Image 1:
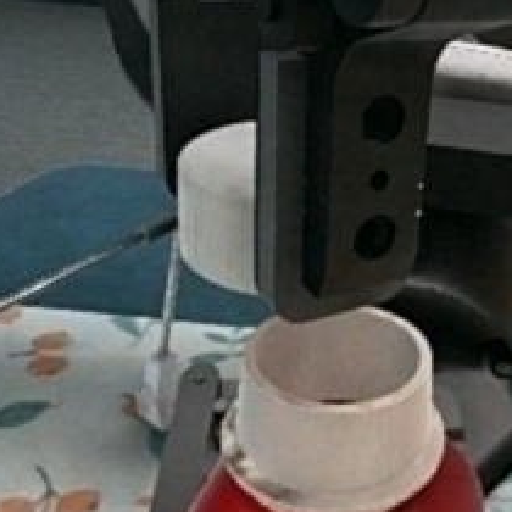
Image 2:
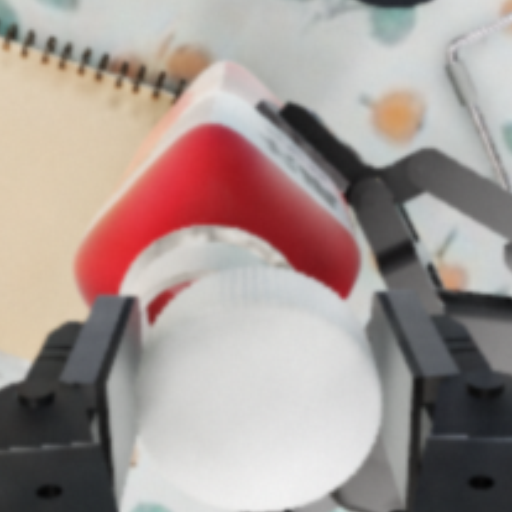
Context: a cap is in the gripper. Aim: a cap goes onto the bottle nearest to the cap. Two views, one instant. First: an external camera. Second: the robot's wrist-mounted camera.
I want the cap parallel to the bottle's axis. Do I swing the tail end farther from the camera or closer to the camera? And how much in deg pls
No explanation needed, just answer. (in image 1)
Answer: 0°

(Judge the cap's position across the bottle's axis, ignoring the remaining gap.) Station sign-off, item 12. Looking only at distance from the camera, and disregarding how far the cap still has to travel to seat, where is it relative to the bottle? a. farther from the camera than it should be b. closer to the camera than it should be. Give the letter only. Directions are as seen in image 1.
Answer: a

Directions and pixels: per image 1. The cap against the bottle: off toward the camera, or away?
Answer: away

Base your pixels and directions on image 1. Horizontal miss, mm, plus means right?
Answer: -7.5 mm

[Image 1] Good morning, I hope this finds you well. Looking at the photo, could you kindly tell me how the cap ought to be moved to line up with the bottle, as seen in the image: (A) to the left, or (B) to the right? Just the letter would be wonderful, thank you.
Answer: B

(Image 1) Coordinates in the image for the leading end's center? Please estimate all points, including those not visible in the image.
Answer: [301, 241]

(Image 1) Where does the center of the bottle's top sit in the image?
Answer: [338, 350]

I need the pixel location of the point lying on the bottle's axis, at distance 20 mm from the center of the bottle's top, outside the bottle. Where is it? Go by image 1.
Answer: [344, 247]

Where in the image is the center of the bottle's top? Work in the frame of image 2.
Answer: [207, 348]

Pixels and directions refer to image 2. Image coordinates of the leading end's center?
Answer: [257, 371]

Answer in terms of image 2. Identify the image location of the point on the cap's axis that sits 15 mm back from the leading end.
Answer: [258, 411]

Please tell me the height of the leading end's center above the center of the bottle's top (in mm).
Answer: 17.6 mm

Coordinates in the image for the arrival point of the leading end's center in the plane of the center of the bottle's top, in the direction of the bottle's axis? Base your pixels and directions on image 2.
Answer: [256, 332]

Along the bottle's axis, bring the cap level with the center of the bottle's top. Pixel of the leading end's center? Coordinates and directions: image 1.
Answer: [298, 328]
